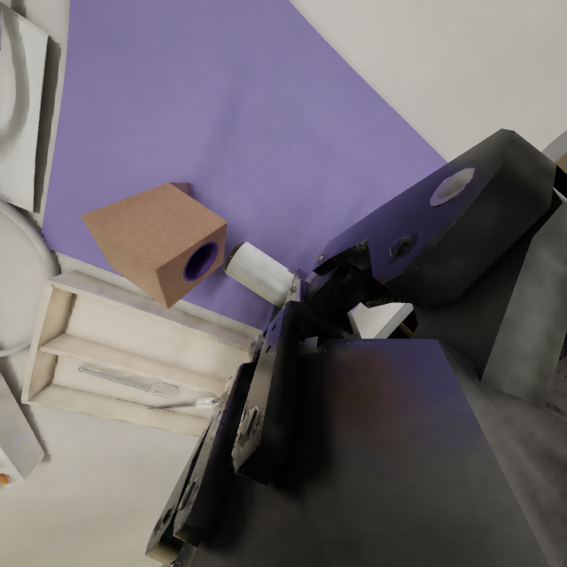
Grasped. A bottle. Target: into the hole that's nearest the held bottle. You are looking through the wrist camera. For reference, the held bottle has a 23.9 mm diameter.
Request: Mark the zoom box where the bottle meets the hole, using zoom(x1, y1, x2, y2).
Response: zoom(180, 140, 340, 300)
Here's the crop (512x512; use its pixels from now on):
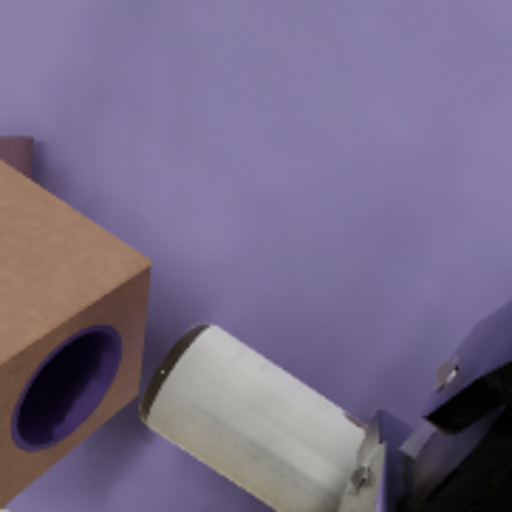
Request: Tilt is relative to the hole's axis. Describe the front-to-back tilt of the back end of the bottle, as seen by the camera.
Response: Leaning away from the camera
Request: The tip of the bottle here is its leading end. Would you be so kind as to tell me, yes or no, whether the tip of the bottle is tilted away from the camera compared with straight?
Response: No
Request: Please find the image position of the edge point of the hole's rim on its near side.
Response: [38, 372]
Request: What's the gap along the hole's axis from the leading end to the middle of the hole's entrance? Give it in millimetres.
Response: 15.7 mm
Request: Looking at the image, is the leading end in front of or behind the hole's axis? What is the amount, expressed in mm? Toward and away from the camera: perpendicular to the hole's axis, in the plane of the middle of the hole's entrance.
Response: 3.5 mm in front
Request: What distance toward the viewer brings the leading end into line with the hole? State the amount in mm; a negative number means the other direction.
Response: -3.5
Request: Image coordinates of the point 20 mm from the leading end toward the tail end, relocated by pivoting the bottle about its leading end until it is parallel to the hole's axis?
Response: [253, 425]
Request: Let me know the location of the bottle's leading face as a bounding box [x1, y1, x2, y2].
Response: [135, 318, 204, 418]
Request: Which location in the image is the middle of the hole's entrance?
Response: [70, 389]
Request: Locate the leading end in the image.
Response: [171, 368]
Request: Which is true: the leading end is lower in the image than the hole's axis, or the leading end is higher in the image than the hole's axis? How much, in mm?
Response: 14.8 mm higher
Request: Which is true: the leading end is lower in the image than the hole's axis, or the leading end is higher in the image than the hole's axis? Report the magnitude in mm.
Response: 14.8 mm higher
